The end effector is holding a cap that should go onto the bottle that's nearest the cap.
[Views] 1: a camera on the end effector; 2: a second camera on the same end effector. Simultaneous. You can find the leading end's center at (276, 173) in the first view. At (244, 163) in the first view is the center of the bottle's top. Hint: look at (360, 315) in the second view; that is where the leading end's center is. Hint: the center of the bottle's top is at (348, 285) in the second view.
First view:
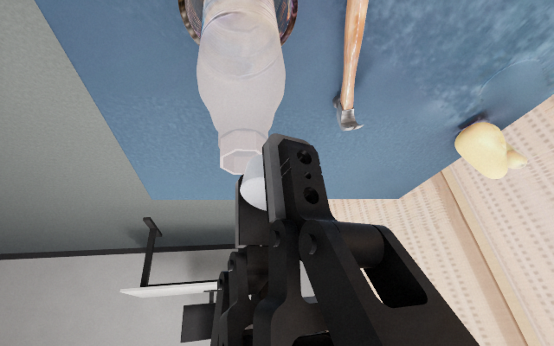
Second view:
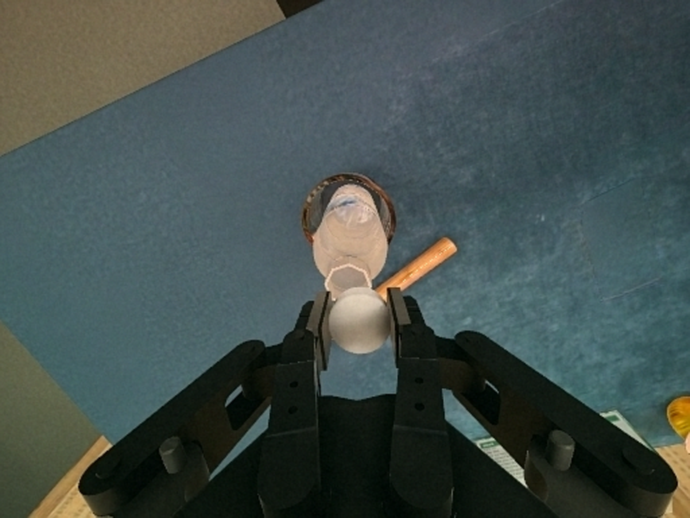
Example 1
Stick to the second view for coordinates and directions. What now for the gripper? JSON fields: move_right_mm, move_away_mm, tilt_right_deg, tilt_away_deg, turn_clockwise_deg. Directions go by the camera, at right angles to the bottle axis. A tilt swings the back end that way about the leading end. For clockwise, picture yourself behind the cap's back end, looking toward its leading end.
{"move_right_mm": -6.5, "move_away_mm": -14.2, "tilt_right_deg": 2, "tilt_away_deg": 15, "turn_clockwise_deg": 0}

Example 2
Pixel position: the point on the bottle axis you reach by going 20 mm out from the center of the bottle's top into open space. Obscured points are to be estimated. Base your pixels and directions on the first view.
(245, 200)

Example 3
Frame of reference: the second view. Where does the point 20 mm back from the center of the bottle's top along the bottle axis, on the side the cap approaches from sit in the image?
(346, 304)

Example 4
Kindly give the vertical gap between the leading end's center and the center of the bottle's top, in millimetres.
6.4 mm

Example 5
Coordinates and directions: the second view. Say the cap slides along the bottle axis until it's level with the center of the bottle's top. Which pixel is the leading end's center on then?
(359, 309)

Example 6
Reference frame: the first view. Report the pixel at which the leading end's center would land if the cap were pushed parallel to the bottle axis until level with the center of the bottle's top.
(275, 162)
